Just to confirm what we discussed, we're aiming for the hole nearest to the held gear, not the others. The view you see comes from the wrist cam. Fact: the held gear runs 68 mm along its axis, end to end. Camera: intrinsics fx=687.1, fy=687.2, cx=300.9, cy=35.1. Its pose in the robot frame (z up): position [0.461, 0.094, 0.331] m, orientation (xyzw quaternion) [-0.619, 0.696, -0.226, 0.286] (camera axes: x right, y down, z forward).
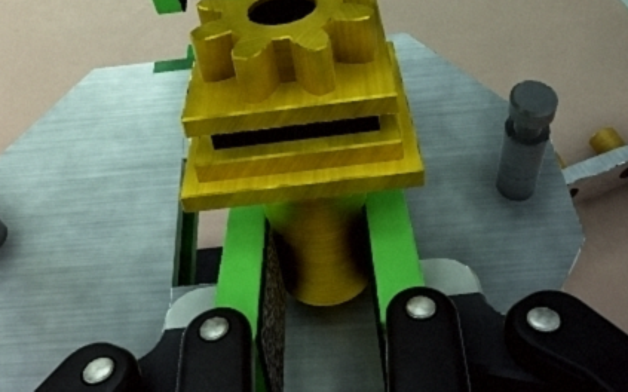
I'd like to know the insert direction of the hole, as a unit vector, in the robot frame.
[0.00, 0.00, -1.00]

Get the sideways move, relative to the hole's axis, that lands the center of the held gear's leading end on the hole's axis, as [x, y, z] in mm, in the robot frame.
[21.4, 19.9, 0.0]

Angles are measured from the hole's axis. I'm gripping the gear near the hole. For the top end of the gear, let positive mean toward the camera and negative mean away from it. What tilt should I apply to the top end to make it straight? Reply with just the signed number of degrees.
16

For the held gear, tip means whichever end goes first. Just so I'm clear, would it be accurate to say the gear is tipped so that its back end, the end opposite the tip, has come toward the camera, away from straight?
No

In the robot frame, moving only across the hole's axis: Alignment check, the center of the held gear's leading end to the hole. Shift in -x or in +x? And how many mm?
21.4 mm +x

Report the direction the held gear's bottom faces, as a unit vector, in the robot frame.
[-0.29, 0.00, -0.96]

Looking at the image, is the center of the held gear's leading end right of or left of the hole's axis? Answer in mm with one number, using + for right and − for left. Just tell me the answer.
+14.7

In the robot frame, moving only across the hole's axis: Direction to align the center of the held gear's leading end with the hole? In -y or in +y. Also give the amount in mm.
19.9 mm +y

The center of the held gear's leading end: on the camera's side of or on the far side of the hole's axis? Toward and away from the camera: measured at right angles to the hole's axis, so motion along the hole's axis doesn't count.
Camera's side

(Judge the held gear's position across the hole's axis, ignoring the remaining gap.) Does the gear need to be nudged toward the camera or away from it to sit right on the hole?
Away from it

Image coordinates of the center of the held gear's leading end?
x=326, y=265

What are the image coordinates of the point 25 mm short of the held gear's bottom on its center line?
x=312, y=184

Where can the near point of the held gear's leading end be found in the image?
x=341, y=303

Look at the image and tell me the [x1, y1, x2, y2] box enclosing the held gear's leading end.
[279, 229, 374, 306]

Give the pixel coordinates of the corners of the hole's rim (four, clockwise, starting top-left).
x=182, y=158, x=312, y=145, x=320, y=272, x=172, y=286

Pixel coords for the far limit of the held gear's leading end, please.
x=313, y=231

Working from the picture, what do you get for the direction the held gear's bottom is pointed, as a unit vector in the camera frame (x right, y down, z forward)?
[0.14, 0.85, 0.51]

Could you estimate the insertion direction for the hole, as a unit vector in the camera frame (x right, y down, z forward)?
[0.12, 0.67, 0.73]

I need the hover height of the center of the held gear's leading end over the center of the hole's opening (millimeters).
9.4

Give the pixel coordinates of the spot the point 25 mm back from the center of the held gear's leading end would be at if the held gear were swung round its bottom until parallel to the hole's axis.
x=315, y=213

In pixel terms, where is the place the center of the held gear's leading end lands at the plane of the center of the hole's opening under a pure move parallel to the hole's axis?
x=330, y=282

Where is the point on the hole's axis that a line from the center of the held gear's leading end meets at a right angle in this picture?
x=239, y=193

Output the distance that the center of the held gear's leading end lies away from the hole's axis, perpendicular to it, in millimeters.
29.2
